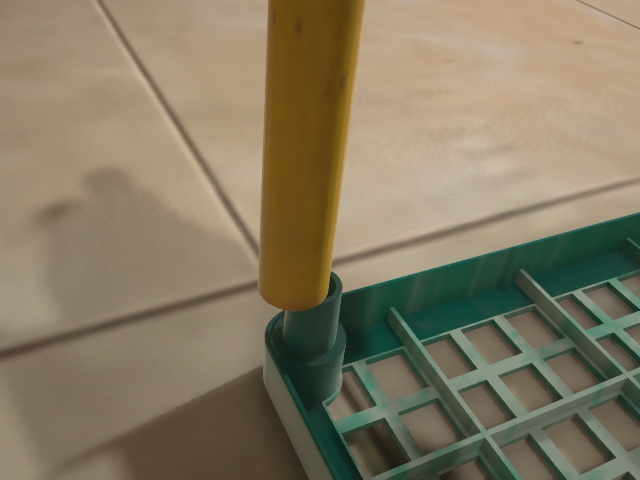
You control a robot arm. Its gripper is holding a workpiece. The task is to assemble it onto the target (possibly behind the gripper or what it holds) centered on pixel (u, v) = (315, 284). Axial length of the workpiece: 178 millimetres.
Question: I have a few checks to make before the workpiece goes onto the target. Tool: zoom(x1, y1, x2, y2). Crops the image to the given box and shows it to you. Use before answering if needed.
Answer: zoom(110, 130, 360, 380)
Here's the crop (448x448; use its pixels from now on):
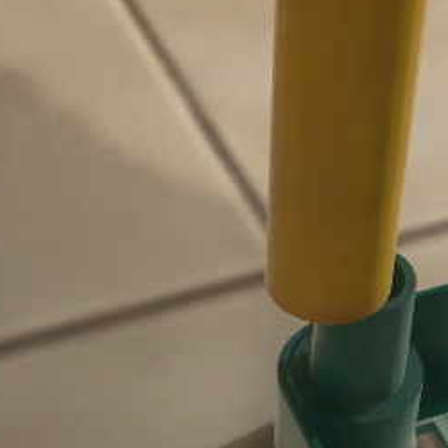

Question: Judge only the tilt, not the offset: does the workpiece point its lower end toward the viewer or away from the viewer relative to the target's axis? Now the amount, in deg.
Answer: Toward, 2°

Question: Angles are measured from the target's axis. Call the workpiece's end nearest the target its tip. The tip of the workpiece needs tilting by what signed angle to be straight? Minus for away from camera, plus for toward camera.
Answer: -2°

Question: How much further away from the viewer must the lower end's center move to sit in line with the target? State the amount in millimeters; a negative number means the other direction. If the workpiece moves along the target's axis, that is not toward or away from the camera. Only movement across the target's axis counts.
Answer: 4.3

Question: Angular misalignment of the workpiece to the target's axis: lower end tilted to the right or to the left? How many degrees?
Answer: 0°

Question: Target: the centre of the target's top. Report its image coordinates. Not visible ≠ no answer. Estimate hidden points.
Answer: (368, 277)

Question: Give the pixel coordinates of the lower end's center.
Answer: (328, 280)

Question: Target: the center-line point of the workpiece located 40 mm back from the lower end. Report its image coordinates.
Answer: (347, 56)

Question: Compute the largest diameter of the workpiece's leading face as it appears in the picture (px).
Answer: 126 px

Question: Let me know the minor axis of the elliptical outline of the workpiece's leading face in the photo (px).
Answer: 84 px

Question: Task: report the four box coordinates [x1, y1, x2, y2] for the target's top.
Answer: [319, 244, 416, 312]

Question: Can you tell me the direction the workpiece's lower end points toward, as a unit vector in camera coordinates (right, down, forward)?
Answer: [-0.09, 0.79, 0.61]

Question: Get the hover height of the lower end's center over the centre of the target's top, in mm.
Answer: 2.5 mm

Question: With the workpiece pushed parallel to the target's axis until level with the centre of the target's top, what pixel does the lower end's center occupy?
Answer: (327, 291)
